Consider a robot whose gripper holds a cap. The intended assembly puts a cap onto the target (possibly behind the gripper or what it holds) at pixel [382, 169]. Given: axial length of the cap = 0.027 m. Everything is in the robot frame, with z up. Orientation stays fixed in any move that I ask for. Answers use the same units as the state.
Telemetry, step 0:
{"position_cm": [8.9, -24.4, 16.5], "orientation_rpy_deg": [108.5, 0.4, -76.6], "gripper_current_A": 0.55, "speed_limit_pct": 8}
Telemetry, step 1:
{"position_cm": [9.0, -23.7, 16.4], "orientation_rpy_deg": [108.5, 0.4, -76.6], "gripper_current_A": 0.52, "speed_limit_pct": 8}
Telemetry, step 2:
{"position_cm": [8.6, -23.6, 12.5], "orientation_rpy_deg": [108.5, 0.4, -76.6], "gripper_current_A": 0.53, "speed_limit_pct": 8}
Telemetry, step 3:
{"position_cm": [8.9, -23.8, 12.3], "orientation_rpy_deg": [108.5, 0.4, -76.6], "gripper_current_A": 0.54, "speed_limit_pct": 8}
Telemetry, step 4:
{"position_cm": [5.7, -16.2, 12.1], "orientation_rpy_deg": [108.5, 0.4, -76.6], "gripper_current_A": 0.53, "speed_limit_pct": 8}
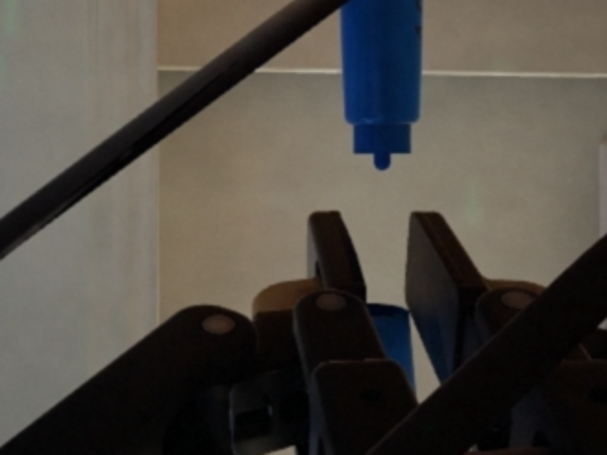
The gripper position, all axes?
[5.7, -16.2, 12.1]

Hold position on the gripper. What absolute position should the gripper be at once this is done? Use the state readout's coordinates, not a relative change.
[5.7, -16.2, 12.1]

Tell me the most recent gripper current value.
0.53 A
